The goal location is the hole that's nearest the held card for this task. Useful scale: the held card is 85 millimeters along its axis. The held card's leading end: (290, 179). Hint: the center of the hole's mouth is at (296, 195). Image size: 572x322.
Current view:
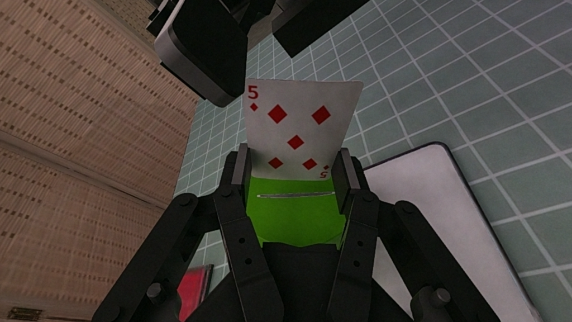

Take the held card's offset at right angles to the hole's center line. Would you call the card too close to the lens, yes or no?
Yes
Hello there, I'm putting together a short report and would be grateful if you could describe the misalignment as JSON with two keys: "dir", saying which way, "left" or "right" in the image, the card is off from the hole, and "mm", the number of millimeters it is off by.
{"dir": "left", "mm": 4.1}
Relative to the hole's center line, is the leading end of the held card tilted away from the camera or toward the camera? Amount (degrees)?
Away, 15°
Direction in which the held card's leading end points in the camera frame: [-0.06, 0.56, 0.82]
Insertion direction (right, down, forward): [0.04, 0.76, 0.65]
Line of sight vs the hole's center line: 41°
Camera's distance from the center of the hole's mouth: 20.4 cm
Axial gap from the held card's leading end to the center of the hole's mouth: 24.4 mm
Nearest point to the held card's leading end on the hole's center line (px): (295, 172)
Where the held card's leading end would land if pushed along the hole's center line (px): (291, 201)
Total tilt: 16°
